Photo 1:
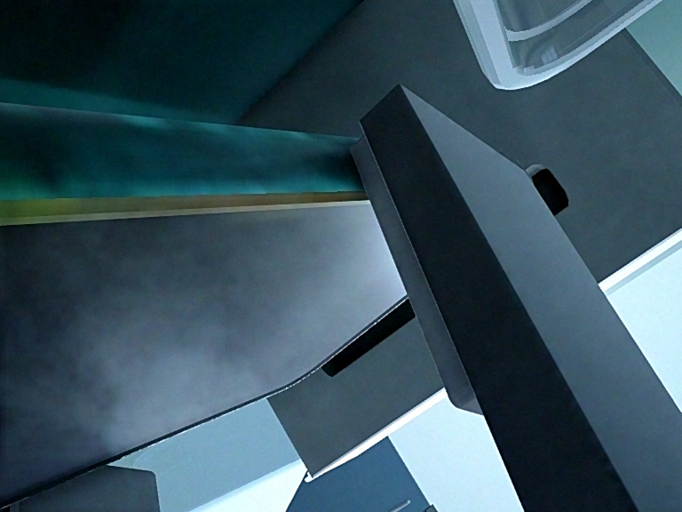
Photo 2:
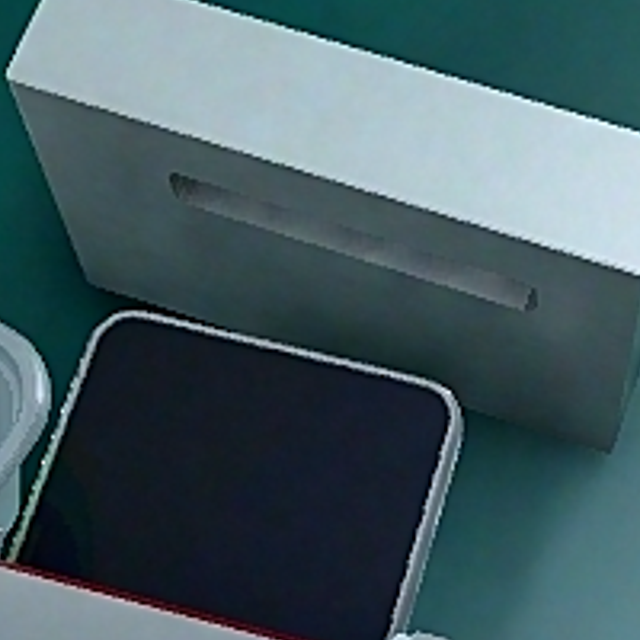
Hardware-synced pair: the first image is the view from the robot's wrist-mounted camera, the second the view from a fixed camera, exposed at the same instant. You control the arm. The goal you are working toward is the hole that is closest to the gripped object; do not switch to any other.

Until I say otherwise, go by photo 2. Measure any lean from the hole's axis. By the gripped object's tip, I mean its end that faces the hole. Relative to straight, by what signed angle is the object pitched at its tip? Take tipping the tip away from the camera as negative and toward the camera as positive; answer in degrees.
-4°
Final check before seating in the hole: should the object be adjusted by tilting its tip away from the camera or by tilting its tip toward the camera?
It should be adjusted by tilting its tip 4° toward the camera.
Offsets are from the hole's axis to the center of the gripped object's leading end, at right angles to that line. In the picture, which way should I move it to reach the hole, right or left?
right
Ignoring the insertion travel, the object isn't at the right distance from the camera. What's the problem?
It's too close to the camera.
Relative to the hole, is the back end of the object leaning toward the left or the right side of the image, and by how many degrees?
Toward the right side, 4 degrees
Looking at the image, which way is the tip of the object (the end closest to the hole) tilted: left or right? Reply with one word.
left
